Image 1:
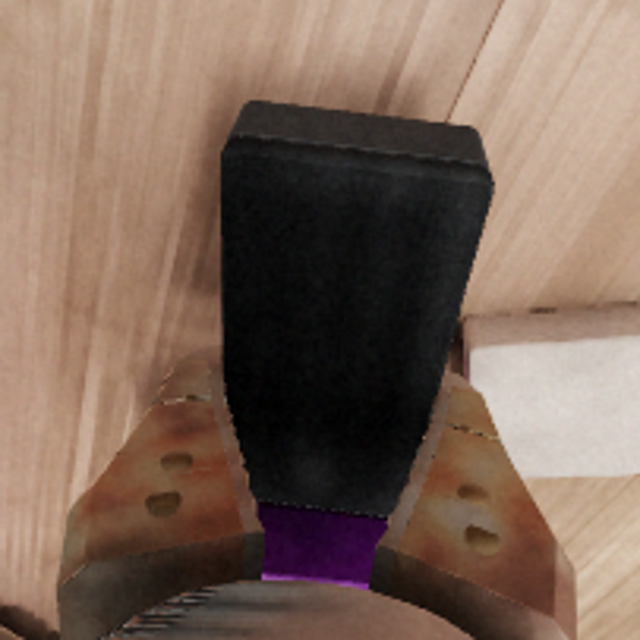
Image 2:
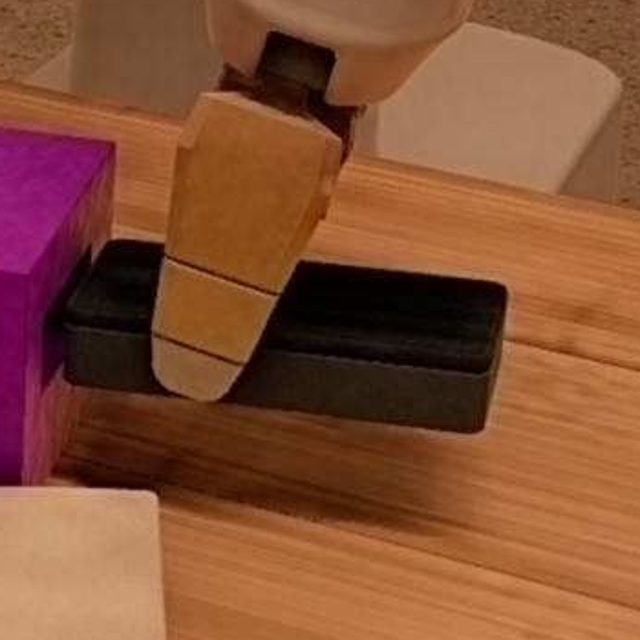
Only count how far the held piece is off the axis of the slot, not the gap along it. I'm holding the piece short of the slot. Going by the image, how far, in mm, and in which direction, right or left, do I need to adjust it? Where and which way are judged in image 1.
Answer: 2.4 mm, right
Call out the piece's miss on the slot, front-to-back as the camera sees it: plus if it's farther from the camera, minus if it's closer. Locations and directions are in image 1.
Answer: -3.0 mm
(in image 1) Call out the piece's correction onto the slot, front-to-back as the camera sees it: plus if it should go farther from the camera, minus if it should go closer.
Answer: +3.0 mm
